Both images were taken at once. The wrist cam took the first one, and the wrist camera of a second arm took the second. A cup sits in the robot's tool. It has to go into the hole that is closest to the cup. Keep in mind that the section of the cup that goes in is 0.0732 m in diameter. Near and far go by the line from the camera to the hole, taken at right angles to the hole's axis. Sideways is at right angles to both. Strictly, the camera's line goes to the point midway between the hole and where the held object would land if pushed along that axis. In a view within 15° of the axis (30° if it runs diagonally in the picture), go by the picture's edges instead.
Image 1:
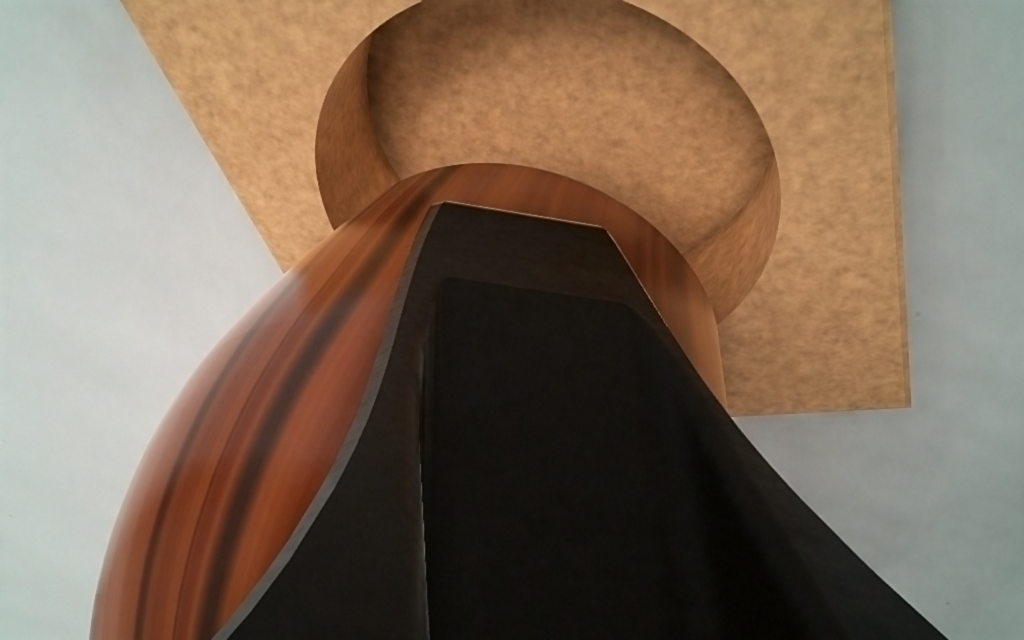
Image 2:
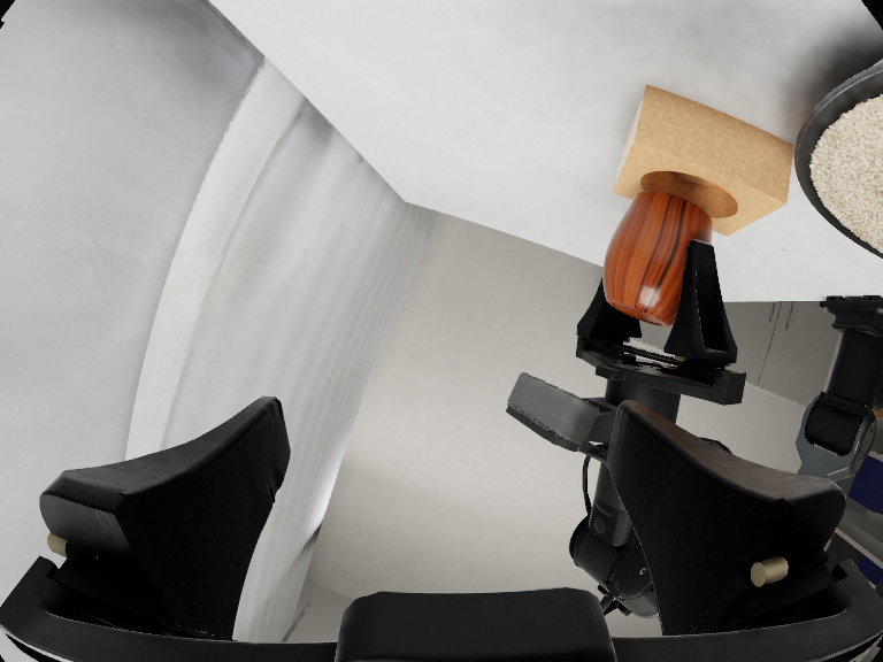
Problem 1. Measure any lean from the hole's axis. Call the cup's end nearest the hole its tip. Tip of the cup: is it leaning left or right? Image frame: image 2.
Right.
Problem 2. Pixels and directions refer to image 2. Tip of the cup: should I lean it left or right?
Left.
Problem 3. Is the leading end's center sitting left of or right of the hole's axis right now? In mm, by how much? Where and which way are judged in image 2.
Left, 8.5 mm
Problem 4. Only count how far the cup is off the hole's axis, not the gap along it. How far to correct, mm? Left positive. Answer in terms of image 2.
-8.5 mm
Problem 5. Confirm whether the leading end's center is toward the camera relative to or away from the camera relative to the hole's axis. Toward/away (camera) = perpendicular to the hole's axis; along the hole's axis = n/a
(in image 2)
Away
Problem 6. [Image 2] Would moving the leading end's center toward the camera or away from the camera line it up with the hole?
Toward
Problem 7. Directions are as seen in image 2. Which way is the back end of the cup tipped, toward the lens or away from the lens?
Toward the lens
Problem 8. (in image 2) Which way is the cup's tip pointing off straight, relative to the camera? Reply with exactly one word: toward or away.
away
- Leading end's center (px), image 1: [522, 325]
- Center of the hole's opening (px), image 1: [538, 208]
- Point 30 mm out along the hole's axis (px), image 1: [500, 338]
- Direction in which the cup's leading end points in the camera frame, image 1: [0.27, -0.65, 0.71]
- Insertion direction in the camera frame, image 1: [0.20, -0.68, 0.70]
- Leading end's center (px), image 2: [673, 212]
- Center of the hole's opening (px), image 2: [689, 196]
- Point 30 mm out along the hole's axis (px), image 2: [679, 234]
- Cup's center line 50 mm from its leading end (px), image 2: [653, 273]
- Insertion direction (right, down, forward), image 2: [0.32, -0.94, -0.09]
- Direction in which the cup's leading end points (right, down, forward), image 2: [0.39, -0.92, -0.06]
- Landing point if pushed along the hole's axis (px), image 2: [676, 199]
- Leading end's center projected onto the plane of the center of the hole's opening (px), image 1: [534, 283]
